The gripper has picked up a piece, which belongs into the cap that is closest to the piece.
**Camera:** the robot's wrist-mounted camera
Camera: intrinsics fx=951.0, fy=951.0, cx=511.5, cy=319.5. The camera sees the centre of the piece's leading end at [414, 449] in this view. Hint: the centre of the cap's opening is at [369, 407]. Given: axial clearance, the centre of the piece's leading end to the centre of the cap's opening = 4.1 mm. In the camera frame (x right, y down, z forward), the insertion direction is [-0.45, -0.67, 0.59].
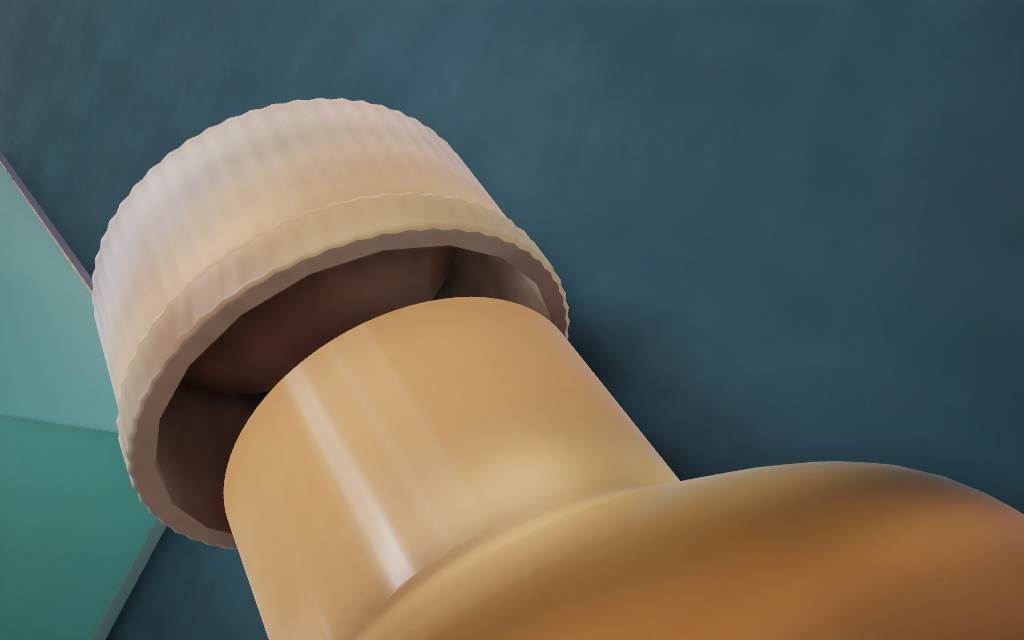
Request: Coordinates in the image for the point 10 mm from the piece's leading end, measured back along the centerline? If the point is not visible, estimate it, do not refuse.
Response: [460, 532]
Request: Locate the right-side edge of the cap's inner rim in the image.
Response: [550, 314]
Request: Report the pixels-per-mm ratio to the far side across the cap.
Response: 6.5
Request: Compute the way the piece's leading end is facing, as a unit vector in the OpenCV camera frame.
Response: [-0.45, -0.60, 0.66]
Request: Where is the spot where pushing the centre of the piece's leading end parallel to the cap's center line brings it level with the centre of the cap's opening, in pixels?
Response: [396, 416]
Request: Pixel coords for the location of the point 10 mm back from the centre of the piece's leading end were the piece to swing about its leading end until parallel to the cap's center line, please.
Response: [460, 538]
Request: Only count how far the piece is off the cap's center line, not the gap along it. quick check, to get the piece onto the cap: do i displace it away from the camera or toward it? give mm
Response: toward the camera, 3.2 mm
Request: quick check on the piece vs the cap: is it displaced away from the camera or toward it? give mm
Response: away from the camera, 3.2 mm
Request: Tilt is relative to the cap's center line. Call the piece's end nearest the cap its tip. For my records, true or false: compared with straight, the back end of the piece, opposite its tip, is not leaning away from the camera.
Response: True
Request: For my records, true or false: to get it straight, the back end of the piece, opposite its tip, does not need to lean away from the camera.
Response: False
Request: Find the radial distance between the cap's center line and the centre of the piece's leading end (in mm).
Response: 3.7 mm
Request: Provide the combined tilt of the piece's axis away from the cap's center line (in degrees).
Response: 6°
